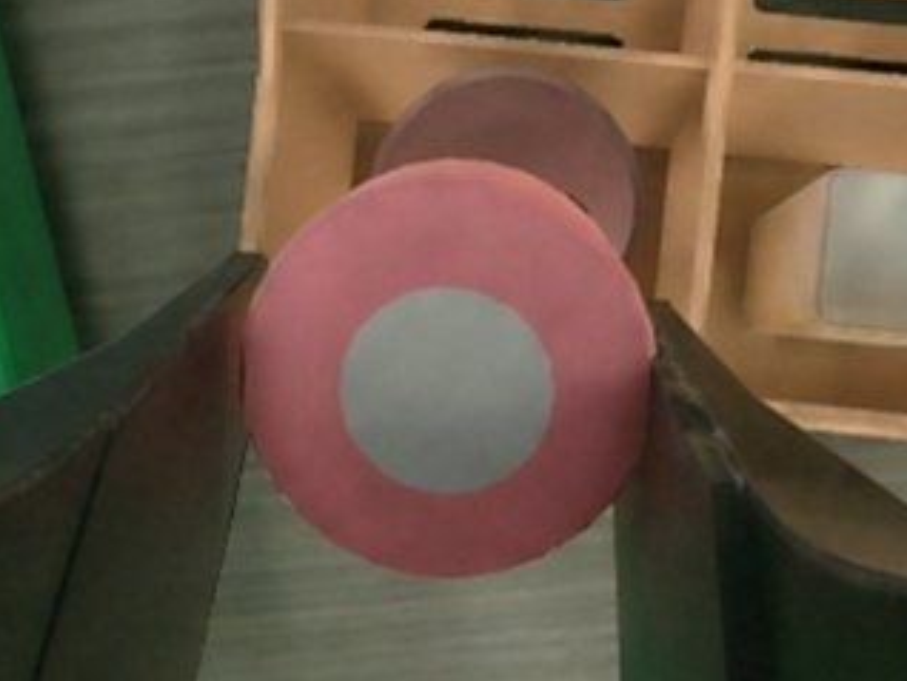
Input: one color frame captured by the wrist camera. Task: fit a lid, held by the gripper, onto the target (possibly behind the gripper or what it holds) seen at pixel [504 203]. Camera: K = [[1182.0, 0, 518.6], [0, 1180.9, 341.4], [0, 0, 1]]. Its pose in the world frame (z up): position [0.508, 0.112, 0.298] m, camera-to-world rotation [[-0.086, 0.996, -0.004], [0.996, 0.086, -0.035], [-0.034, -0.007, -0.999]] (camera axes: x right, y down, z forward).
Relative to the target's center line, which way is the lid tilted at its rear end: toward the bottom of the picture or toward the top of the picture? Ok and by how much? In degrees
12.6 deg down

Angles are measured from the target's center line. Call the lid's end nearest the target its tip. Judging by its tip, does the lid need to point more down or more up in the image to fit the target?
down

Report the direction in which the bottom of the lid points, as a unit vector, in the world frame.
[-0.21, -0.06, -0.98]

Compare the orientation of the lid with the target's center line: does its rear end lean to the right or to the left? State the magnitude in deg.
2.3 deg right

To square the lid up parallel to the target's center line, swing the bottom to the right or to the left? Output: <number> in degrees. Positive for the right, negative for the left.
2.3

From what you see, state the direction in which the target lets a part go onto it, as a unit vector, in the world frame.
[0.00, 0.00, -1.00]

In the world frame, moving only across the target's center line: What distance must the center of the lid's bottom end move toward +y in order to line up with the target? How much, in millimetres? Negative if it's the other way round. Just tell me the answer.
3

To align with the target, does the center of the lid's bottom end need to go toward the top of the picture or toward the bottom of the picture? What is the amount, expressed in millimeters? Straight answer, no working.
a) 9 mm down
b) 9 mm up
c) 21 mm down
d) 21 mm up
d
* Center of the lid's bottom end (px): (457, 340)
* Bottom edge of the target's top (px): (504, 343)
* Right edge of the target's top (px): (644, 203)
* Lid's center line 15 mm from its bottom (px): (451, 369)
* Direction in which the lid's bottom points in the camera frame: [-0.01, -0.21, 0.98]
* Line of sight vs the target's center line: 7.6 deg
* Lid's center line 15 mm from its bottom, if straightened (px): (445, 339)
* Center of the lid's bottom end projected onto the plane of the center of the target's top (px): (475, 342)
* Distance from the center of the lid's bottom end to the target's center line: 21 mm
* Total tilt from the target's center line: 12.8 deg
